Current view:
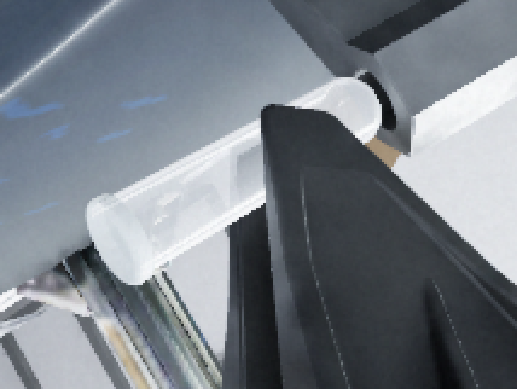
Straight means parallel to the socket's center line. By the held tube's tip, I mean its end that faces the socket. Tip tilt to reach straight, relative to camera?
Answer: 19.2° toward the camera.
